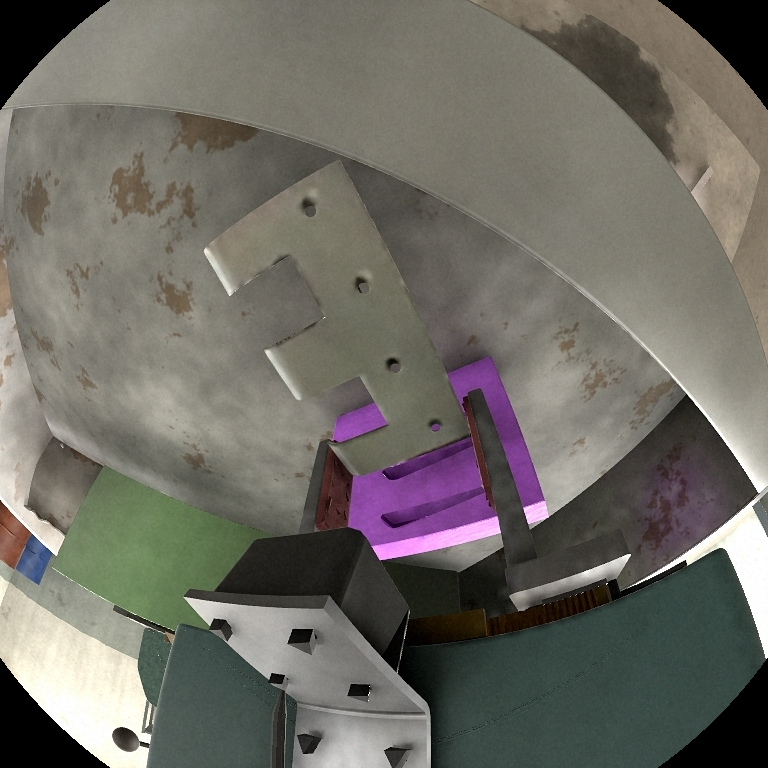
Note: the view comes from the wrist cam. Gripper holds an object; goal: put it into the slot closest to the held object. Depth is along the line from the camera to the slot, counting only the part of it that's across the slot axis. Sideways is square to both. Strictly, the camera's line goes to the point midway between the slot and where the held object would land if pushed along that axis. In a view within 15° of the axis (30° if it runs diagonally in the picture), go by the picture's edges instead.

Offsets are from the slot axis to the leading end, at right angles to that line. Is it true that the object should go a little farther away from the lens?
No
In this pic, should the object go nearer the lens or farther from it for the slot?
Nearer
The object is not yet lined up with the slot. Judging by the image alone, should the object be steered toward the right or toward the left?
Toward the left
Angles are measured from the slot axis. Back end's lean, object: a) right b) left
a
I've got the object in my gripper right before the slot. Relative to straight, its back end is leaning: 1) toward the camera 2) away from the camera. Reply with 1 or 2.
2
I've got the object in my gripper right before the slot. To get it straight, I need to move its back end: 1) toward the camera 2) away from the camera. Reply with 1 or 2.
1
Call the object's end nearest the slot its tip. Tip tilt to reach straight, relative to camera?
7.2° away from the camera.
